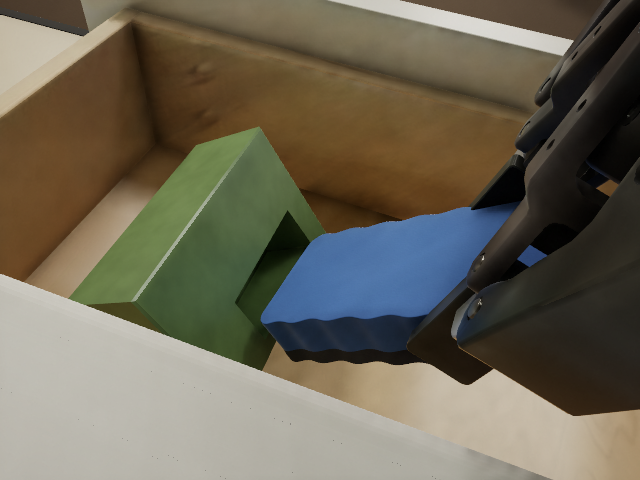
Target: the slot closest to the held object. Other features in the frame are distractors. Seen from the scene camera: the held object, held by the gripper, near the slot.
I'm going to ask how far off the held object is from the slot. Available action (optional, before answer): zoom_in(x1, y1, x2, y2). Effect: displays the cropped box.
zoom_in(170, 100, 550, 480)
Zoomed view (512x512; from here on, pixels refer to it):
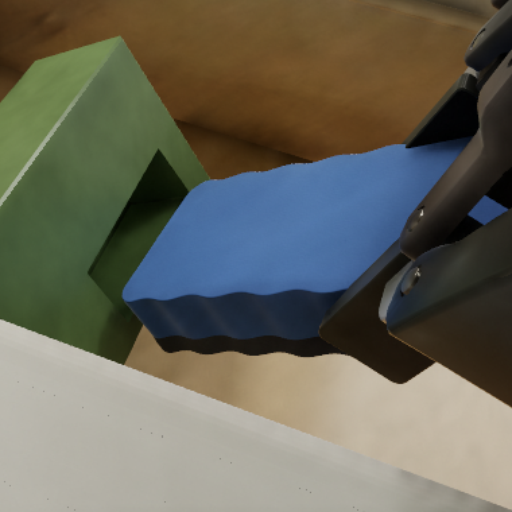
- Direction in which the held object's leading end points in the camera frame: [-0.74, 0.13, 0.66]
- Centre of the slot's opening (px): (144, 230)
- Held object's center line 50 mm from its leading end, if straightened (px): (325, 254)
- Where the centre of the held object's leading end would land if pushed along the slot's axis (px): (148, 264)

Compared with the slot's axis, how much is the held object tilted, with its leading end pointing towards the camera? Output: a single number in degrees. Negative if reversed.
-8

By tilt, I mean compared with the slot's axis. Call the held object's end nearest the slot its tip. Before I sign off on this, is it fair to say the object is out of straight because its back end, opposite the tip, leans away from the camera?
No
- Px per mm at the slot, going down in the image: 3.2
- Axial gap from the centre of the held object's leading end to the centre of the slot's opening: 10.7 mm
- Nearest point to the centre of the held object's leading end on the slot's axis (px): (171, 227)
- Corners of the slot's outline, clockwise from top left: (159, 146), (192, 196), (129, 323), (86, 273)
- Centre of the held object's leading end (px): (175, 262)
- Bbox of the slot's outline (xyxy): [86, 146, 192, 323]

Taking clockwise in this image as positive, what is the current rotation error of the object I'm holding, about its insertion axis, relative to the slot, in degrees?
+4°

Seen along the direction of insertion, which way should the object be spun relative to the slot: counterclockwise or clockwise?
It should be spun counterclockwise.

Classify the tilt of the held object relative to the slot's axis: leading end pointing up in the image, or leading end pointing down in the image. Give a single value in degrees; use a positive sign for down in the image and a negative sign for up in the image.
1

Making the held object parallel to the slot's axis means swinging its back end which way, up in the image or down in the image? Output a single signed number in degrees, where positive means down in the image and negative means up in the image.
1

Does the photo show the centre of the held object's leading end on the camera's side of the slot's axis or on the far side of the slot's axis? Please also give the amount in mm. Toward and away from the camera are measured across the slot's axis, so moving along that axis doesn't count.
Far side, 0.7 mm
